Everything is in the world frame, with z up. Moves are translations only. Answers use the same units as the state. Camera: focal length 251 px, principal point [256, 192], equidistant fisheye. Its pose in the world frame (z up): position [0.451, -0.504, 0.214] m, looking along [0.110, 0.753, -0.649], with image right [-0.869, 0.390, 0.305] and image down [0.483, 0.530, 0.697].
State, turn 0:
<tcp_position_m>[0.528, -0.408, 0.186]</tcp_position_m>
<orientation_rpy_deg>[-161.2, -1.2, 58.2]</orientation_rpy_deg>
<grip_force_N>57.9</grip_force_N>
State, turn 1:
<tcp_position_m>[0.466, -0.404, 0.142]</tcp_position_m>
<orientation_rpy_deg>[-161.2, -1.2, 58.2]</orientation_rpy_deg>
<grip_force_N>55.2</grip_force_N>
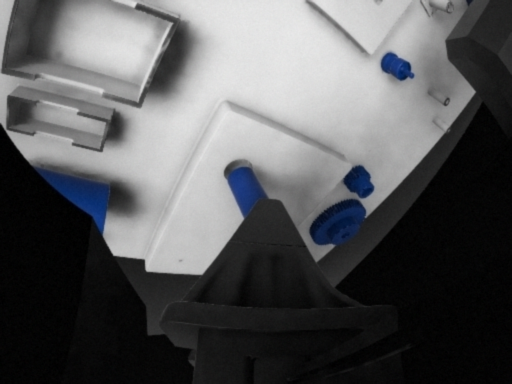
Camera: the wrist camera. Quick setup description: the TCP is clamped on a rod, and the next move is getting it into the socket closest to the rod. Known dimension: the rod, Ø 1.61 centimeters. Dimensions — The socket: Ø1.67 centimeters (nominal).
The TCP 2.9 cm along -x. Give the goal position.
[0.437, -0.404, 0.142]
